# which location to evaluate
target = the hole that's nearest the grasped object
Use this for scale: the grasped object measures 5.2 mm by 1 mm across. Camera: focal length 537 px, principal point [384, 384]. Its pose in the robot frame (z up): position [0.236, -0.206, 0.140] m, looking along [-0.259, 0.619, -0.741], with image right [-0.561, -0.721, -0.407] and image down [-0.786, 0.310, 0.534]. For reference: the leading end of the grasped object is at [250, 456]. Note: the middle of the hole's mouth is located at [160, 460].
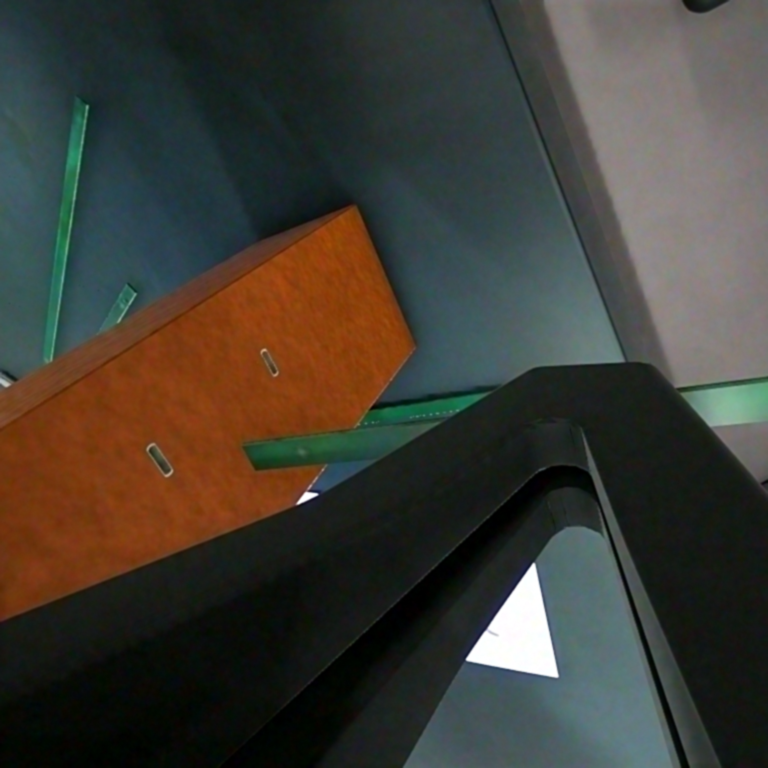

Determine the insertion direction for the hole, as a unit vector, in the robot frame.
[0.22, 0.98, 0.00]
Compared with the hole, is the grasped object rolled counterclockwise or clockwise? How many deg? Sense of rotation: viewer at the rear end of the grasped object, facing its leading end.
counterclockwise, 1°
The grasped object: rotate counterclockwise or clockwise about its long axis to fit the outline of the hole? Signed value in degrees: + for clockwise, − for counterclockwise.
+1
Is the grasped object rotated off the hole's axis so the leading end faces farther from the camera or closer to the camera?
closer
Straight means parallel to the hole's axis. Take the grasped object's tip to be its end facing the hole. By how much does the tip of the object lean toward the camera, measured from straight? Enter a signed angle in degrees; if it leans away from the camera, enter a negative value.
9°
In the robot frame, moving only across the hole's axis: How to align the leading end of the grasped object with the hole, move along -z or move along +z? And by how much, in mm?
-z, 0.5 mm
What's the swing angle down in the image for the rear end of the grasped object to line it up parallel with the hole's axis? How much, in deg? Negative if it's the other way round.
+1
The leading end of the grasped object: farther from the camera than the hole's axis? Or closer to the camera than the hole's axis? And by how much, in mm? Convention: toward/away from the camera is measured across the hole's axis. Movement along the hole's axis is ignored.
closer, 0.1 mm
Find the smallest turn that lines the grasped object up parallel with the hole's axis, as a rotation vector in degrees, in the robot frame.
[-8, 2, 4]
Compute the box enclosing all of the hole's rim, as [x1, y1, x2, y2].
[147, 443, 172, 476]
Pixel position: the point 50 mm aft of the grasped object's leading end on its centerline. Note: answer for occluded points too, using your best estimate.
[608, 416]
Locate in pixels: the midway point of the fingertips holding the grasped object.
[595, 393]
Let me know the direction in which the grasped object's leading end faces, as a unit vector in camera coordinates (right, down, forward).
[-0.90, 0.14, 0.40]
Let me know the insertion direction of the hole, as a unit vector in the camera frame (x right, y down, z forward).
[-0.83, 0.13, 0.55]
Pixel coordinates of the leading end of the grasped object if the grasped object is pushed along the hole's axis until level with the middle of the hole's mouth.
[159, 464]
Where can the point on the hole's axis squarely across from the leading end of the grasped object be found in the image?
[250, 452]
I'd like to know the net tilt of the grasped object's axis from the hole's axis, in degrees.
10°
